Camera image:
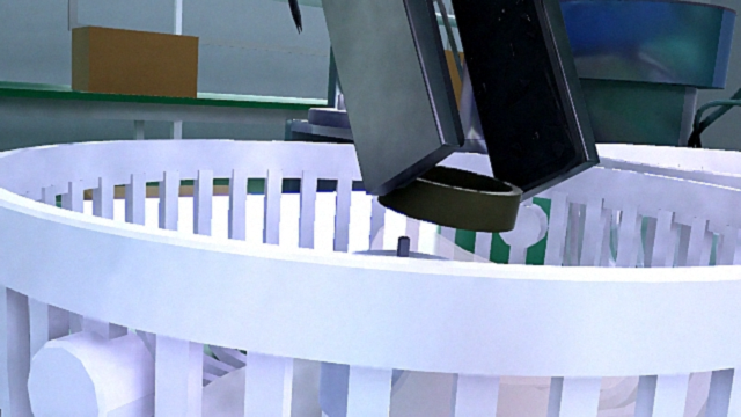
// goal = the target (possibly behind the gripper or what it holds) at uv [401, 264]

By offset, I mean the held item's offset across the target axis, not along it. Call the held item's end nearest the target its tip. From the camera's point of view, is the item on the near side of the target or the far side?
The far side.
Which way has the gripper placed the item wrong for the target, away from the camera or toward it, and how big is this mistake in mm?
Away from the camera, 4.1 mm.
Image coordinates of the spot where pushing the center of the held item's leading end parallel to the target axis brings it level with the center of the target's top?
(441, 263)
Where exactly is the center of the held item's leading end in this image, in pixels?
(445, 212)
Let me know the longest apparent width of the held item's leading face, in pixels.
139 px
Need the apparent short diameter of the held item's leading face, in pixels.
26 px
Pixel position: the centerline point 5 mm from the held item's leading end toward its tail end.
(450, 188)
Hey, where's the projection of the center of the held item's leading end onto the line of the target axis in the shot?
(405, 211)
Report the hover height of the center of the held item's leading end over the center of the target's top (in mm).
10.9 mm
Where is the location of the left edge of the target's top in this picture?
(330, 258)
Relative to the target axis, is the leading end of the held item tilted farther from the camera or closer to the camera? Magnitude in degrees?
Farther, 2°
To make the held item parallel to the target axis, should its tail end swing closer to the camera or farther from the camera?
Farther
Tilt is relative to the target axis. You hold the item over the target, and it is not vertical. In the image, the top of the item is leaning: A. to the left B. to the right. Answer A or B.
B
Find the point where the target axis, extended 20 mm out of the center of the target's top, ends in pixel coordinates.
(409, 166)
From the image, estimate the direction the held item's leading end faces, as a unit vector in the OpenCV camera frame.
[-0.18, 0.96, 0.20]
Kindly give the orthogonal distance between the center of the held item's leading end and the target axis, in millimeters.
9.0 mm
